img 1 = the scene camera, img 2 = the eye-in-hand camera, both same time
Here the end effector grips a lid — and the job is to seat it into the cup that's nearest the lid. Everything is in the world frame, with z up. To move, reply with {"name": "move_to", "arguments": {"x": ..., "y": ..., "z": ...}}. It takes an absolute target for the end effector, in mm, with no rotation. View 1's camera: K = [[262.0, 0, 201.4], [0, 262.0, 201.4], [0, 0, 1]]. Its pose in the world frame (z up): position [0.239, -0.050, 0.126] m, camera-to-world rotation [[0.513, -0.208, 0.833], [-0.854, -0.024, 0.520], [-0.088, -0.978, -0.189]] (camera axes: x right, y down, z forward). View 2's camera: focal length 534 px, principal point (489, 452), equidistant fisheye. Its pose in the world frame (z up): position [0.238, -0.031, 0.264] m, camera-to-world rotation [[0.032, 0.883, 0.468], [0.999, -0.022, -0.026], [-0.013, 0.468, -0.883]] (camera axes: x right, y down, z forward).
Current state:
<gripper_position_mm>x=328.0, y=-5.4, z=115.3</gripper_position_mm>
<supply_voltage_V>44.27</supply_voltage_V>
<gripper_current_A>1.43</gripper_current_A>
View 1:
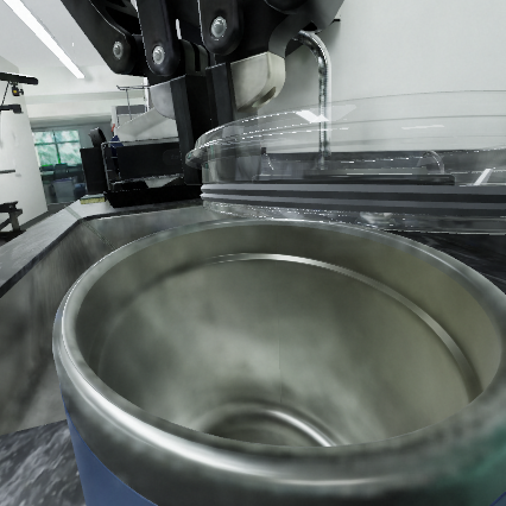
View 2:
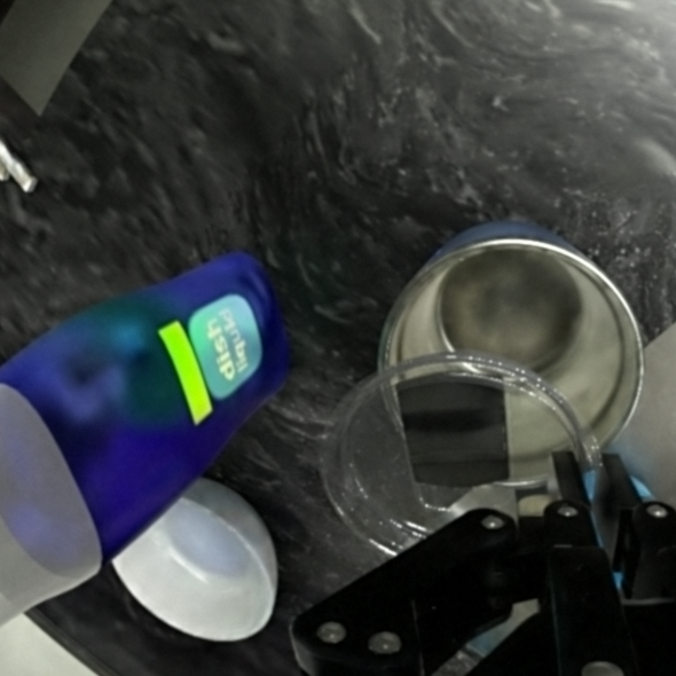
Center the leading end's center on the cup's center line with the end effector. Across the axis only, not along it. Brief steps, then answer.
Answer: Now at x=328.0, y=-5.4, z=115.3
Move by x=-25.4, y=17.6, z=0.0
x: 328.0 - 25.4 = 302.6
y: -5.4 + 17.6 = 12.2
z: 115.3 + 0.0 = 115.3
Answer: {"name": "move_to", "arguments": {"x": 302.6, "y": 12.2, "z": 115.3}}
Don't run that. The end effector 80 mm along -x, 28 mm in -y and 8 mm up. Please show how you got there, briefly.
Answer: Now at x=328.0, y=-5.4, z=115.3
Move by x=-80.0, y=-28.0, z=8.0
x: 328.0 - 80.0 = 248.0
y: -5.4 - 28.0 = -33.4
z: 115.3 + 8.0 = 123.3
Answer: {"name": "move_to", "arguments": {"x": 248.0, "y": -33.4, "z": 123.3}}
